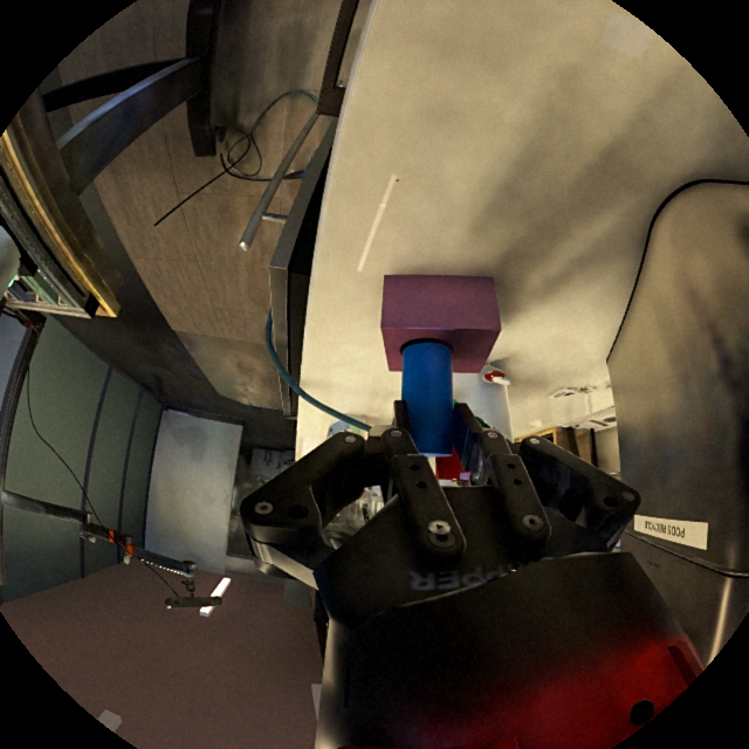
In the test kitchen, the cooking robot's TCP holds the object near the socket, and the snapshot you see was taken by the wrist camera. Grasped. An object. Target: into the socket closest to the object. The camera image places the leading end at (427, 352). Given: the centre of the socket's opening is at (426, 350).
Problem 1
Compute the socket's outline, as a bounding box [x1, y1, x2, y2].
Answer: [399, 337, 453, 362]
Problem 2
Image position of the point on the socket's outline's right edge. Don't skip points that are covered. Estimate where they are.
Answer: (454, 351)
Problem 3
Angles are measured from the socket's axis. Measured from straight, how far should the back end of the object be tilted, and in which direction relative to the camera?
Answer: 3°, toward the camera
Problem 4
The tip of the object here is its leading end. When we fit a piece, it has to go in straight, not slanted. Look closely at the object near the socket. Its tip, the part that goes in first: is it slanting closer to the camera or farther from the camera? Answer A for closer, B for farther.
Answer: A
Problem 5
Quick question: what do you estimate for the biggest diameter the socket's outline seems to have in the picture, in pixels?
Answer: 54 px
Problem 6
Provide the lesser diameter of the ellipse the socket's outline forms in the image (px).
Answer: 24 px
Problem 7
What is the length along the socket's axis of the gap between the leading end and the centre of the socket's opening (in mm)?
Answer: 2.1 mm
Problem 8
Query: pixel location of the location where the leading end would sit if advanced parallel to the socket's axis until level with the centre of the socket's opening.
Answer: (427, 349)
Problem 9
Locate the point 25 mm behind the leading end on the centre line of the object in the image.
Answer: (427, 392)
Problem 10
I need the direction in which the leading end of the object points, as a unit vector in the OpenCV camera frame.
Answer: [0.06, -0.94, 0.32]
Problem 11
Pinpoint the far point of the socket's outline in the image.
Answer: (426, 362)
